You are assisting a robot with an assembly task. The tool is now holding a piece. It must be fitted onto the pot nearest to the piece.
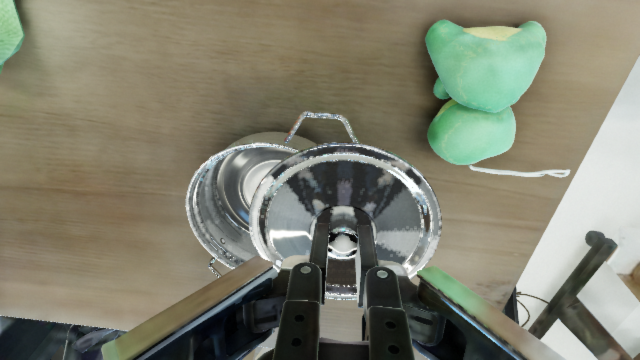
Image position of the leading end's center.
(343, 229)
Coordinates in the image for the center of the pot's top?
(271, 221)
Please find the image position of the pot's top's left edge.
(185, 205)
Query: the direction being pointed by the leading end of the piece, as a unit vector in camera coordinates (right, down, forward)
[0.07, -0.48, 0.87]
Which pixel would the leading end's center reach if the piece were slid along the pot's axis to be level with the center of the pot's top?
(343, 214)
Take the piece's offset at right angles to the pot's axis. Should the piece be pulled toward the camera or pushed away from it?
pushed
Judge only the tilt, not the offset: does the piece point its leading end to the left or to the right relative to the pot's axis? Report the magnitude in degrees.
0°
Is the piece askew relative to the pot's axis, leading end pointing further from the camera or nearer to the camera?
Further
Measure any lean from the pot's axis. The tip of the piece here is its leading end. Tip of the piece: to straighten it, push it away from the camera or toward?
Toward
